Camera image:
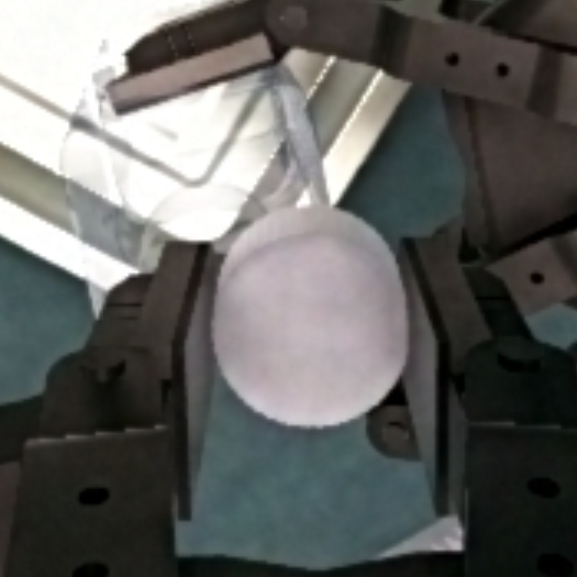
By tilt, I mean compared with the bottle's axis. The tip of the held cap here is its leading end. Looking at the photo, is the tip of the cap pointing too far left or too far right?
It's pointing too far right.

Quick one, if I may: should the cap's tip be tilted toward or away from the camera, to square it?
Toward

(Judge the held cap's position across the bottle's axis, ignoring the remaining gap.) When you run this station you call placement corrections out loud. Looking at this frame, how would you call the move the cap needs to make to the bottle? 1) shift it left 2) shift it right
1

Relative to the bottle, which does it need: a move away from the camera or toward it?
toward

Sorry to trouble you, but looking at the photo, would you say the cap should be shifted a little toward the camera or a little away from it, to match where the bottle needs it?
toward
